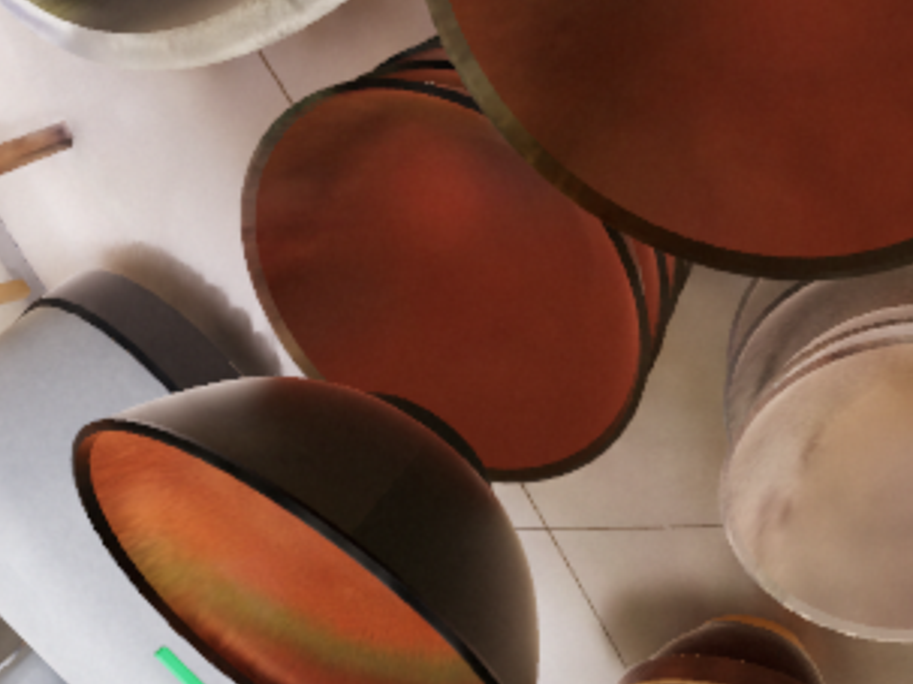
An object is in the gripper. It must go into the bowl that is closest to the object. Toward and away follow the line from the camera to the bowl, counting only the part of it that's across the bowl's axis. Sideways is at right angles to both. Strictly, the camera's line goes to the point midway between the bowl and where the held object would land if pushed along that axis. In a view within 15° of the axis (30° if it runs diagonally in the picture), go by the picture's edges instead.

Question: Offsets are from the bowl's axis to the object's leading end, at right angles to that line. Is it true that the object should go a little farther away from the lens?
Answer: No
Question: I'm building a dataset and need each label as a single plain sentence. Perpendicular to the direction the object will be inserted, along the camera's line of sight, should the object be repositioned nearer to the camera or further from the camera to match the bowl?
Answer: It should be repositioned nearer to the camera.
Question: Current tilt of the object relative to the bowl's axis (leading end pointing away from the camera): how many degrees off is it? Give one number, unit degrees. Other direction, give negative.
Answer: 1
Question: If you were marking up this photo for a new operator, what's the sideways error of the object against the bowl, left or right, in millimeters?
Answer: Right, 25.4 mm
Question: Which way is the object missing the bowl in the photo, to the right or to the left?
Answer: It's missing it to the right.
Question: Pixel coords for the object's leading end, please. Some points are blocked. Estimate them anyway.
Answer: [409, 467]
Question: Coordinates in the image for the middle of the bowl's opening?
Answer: [417, 311]
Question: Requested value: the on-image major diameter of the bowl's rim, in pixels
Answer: 449 px
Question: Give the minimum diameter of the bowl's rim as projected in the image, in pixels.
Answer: 319 px
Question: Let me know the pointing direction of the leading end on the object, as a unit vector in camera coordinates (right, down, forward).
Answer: [0.52, -0.57, 0.64]
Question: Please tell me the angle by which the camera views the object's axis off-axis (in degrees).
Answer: 56°
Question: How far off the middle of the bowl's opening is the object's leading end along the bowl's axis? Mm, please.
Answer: 22.8 mm
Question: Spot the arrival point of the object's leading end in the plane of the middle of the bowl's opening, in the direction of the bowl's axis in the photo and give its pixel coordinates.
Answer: [450, 414]
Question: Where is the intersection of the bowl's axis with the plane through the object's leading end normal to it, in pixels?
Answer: [368, 360]
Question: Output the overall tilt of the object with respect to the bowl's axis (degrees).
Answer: 1°
